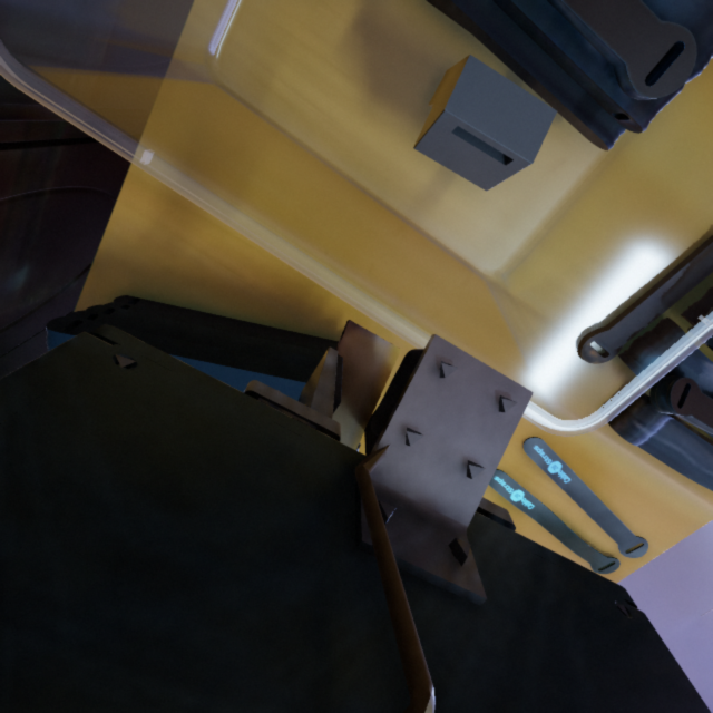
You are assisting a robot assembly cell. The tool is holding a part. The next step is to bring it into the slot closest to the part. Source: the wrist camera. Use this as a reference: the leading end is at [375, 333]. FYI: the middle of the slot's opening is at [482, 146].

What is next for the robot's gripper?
Tilt the part's tail end 2° left and 11° away from the camera, pivoting on its leading end. Twist it 3° counterclockwise, as seen from its tail end. Move the part 8 mm right and 17 mm away from the camera. Then push it straight in.
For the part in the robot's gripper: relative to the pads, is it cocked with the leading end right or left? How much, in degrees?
4° left
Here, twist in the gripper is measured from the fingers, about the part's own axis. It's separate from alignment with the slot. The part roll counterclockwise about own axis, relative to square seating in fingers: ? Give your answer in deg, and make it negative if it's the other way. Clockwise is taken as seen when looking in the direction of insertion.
-2
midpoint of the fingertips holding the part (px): [354, 390]
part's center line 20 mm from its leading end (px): [358, 373]
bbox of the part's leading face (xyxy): [347, 319, 401, 346]
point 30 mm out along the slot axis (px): [456, 201]
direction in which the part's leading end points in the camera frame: [0.39, -0.90, 0.18]
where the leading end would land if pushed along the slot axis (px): [475, 120]
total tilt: 11°
